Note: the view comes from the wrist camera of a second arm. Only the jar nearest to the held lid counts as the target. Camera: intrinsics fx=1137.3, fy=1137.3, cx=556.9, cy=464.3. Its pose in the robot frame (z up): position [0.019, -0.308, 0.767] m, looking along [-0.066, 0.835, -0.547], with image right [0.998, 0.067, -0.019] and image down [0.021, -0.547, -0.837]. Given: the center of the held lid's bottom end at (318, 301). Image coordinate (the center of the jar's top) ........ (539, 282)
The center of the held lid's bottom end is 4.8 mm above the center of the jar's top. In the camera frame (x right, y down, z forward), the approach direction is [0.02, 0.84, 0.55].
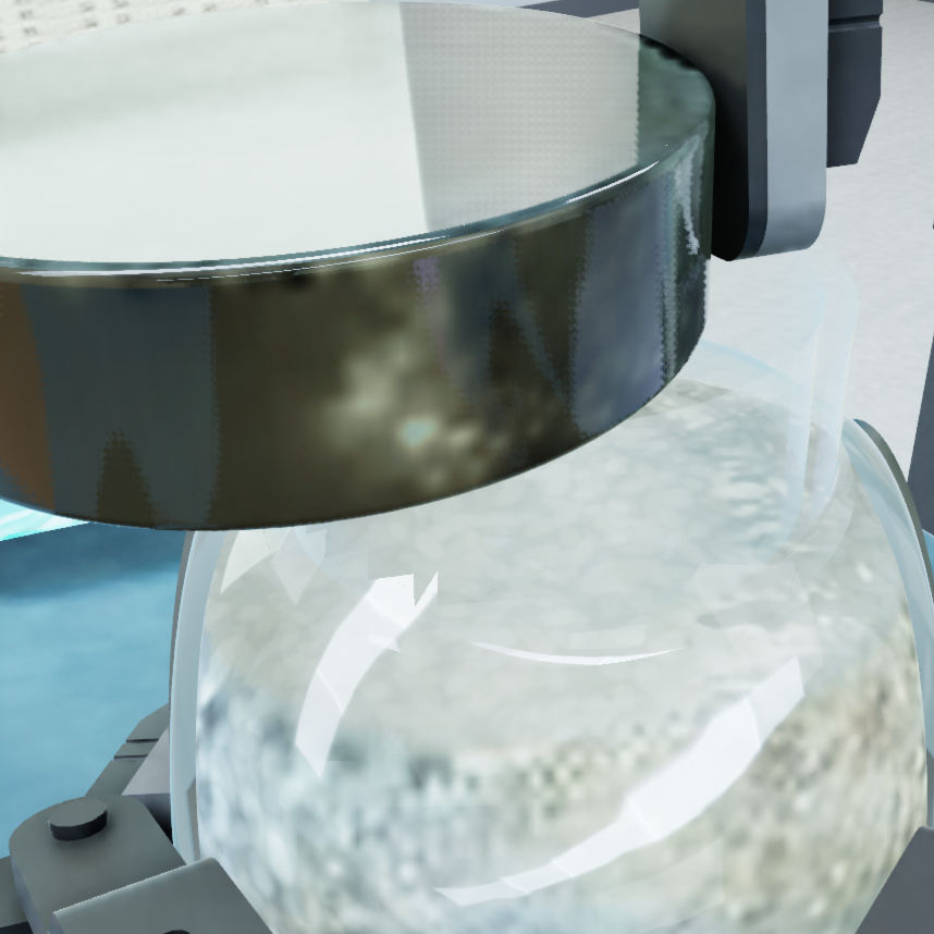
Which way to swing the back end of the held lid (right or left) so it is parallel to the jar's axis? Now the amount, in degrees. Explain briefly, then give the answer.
Leading end at (318, 301)
10 mm back along its center line: (300, 186)
If it were straight, that would be at (302, 186)
The difference has a component of 1.4 px left
At about 12.78 px/mm, that's 1.4 / 12.78 = 0.1 mm
Its back end leans asin(0.1 / 10) = 1° that way, so its leading end points right
=> 1 degree right
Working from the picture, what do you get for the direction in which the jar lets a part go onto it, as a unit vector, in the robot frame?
[0.00, 0.00, -1.00]
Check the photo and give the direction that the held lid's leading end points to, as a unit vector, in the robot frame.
[0.01, 0.01, -1.00]
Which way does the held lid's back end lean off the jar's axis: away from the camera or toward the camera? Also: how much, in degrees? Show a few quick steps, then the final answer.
Leading end at (318, 301)
10 mm back along its center line: (300, 186)
If it were straight, that would be at (302, 186)
The difference has a component of 0.5 px toward the camera
At about 4.32 px/mm, that's 0.5 / 4.32 = 0.1 mm
Its back end leans asin(0.1 / 10) = 1° that way, so its leading end points away from the camera
=> 1 degree toward
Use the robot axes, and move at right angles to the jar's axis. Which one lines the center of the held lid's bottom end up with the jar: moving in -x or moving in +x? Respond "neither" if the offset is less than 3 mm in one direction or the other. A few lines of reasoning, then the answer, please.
Move right ≈ 19.8 mm, along [0.98, 0.19, 0.00]
Move away from the camera ≈ 11.5 mm, along [-0.19, 0.98, 0.00]
x: 19.8 × 0.98 + 11.5 × -0.19 = 17.2 mm
=> +x
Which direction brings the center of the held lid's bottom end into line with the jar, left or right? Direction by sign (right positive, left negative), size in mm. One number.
19.8
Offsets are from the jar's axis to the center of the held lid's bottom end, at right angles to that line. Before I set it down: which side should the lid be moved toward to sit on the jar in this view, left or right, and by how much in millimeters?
Right, 19.8 millimeters
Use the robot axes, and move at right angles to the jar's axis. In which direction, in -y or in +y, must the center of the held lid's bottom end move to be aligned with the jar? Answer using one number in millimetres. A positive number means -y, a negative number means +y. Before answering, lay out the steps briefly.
Move right ≈ 19.8 mm, along [0.98, 0.19, 0.00]
Move away from the camera ≈ 11.5 mm, along [-0.19, 0.98, 0.00]
y: 19.8 × 0.19 + 11.5 × 0.98 = 15.0 mm
=> -15.0
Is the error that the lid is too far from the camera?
No
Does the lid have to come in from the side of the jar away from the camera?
No
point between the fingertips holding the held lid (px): (317, 286)
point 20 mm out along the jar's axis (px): (532, 69)
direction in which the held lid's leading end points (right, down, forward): [0.03, 0.83, 0.56]
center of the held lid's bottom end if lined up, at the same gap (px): (537, 235)
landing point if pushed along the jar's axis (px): (326, 351)
